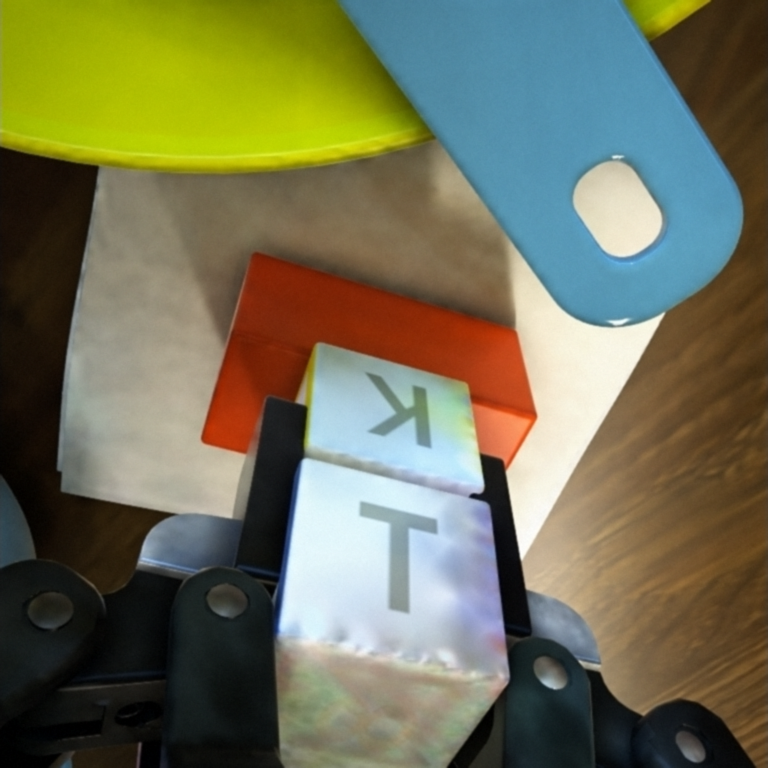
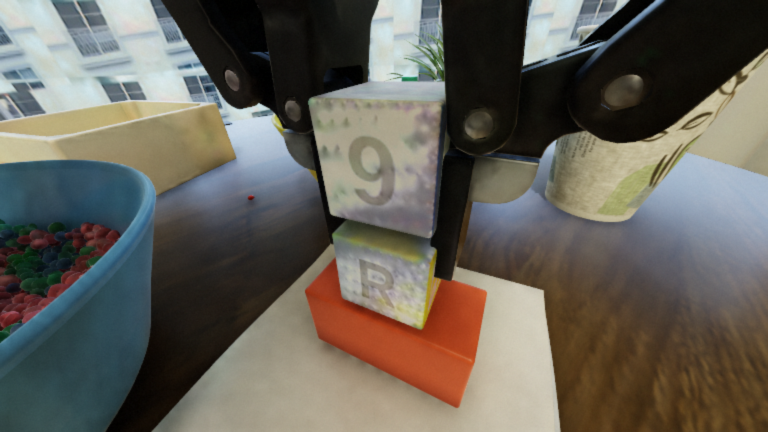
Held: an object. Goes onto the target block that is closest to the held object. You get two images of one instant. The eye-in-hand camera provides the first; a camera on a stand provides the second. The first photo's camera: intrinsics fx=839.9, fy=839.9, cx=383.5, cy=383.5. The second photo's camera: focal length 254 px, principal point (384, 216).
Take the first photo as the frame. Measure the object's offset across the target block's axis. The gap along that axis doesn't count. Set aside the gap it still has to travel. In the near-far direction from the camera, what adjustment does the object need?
Move it farther from the camera.
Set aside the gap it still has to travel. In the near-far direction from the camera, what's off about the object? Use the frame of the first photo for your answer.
It's too near the camera.
